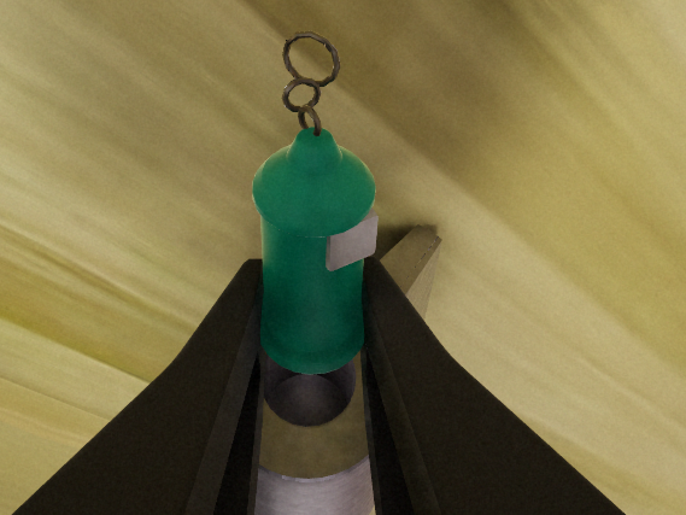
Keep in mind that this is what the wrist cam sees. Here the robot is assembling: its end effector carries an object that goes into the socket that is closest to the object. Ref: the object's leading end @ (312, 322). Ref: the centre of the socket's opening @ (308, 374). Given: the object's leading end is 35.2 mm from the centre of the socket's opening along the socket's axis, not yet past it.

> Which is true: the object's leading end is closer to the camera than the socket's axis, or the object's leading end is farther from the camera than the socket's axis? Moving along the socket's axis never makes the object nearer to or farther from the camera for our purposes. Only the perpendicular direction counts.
closer

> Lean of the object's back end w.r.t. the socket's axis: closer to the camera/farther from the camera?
farther

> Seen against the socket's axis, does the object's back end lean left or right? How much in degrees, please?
left, 1 deg

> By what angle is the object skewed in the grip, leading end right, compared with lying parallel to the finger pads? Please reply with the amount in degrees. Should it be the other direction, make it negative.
-1
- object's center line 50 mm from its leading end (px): (315, 71)
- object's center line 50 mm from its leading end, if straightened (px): (319, 95)
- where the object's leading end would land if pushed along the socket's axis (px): (309, 418)
